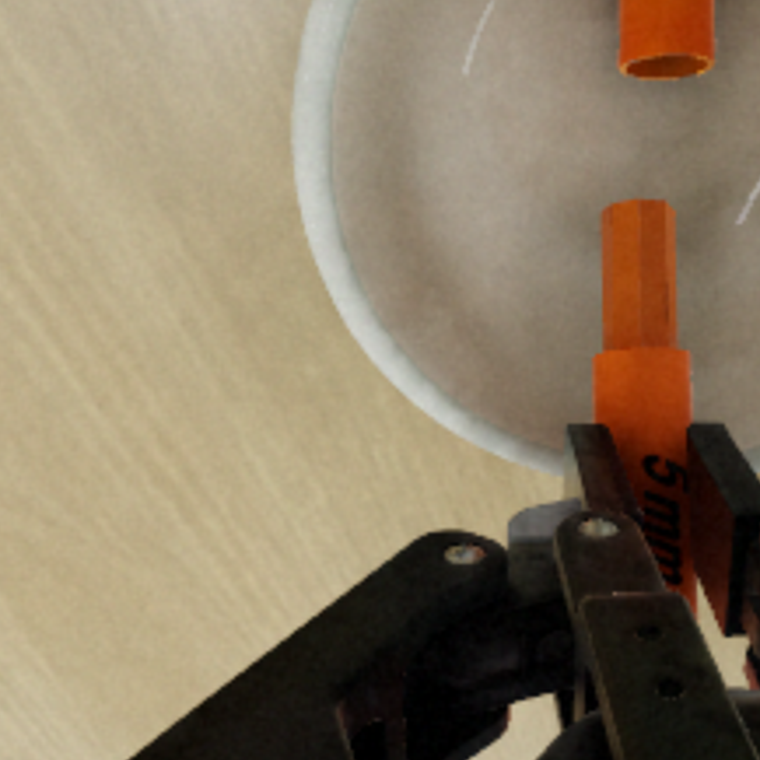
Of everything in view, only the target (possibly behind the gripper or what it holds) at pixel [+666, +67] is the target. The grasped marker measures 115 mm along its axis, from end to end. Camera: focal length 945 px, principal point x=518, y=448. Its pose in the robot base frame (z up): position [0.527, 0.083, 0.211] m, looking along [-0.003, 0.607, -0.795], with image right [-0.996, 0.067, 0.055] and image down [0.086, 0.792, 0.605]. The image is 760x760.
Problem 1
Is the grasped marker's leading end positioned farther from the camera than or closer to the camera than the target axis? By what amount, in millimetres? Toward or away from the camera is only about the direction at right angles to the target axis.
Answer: Can't tell exactly from this view: probably between 5 mm closer and 5 mm farther. A closer look or another angle would help.
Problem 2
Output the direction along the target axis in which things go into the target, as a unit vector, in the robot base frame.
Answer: [-0.07, -0.86, -0.50]
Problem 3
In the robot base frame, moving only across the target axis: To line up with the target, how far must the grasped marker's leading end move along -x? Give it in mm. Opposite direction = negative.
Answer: 6
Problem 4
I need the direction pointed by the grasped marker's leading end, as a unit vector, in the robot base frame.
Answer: [-0.07, -0.75, -0.66]
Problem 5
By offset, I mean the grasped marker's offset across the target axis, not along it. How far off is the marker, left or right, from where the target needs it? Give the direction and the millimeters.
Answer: 5 mm left
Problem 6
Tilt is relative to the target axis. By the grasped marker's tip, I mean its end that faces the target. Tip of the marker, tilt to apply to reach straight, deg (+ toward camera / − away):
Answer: 10.9°
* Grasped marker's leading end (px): x=637, y=210
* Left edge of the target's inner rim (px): x=625, y=69
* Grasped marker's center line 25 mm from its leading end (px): x=640, y=344
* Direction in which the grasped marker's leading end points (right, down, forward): [-0.01, -1.00, 0.07]
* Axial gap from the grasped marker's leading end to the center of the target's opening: 26 mm
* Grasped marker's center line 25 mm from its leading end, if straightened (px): x=637, y=346
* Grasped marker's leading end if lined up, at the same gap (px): x=666, y=211
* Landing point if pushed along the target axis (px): x=637, y=65
